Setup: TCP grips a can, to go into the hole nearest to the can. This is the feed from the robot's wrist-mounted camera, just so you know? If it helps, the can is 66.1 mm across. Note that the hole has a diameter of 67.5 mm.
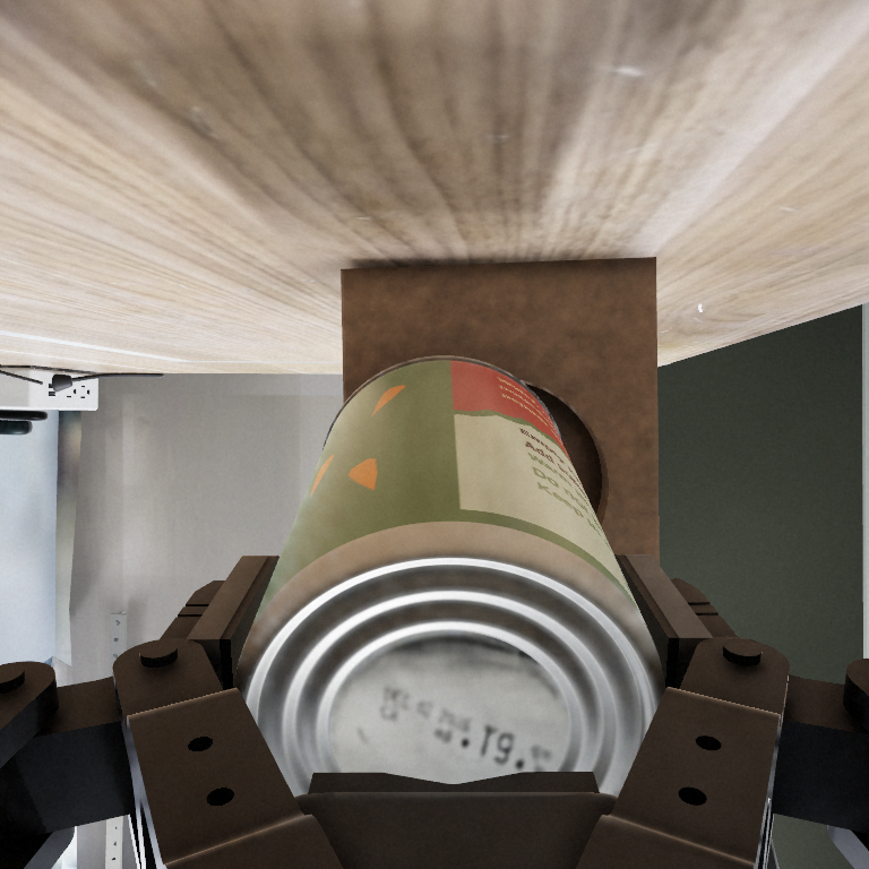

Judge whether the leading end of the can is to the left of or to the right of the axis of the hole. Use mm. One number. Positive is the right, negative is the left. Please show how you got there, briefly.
Leading end at (443, 474), hole at (498, 486)
Gap along the axis ≈ 32.4 mm
Pushed straight in, it lands at (453, 466)
Its miss has a component of 45.2 px to the left
Scale that way ≈ 3.2 px/mm
Offset = 45.2 / 3.2 = 14.1 mm
Final answer: -14.1
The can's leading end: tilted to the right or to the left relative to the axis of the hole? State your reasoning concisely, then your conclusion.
Leading end at (443, 474)
50 mm back along its center line: (445, 564)
If it were straight, that would be at (421, 493)
The difference has a component of 23.5 px to the right
At about 4.8 px/mm, that's 23.5 / 4.8 = 4.9 mm
Its back end leans asin(4.9 / 50) = 6° that way, so its leading end points to the left
Final answer: Left
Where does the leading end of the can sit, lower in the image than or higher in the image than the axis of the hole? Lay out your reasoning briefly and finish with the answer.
Leading end at (443, 474), hole at (498, 486)
Gap along the axis ≈ 32.4 mm
Pushed straight in, it lands at (453, 466)
Its miss has a component of 19.5 px toward the top of the picture
Scale that way ≈ 3.2 px/mm
Offset = 19.5 / 3.2 = 6.1 mm
Final answer: Higher
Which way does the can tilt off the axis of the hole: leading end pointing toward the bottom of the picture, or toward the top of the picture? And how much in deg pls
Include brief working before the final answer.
Leading end at (443, 474)
50 mm back along its center line: (445, 564)
If it were straight, that would be at (421, 493)
The difference has a component of 73.1 px toward the bottom of the picture
At about 4.81 px/mm, that's 73.1 / 4.81 = 15.2 mm
Its back end leans asin(15.2 / 50) = 18° that way, so its leading end points toward the top of the picture
Final answer: Up, 18°
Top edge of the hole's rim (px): (498, 377)
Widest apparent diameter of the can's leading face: 244 px
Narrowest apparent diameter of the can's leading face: 225 px
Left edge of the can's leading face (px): (321, 477)
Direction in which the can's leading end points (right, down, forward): [0.00, -0.33, 0.94]
